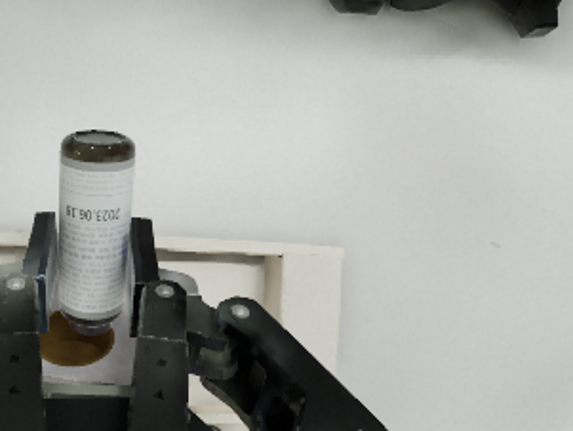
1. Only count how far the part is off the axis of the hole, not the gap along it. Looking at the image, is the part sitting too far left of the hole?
No
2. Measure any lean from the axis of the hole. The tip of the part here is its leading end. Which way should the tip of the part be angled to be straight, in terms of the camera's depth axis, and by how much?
Away from the camera, 6°
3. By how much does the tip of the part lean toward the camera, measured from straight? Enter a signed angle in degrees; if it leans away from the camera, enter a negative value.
6°
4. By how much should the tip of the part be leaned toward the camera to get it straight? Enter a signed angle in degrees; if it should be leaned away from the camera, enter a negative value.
-6°
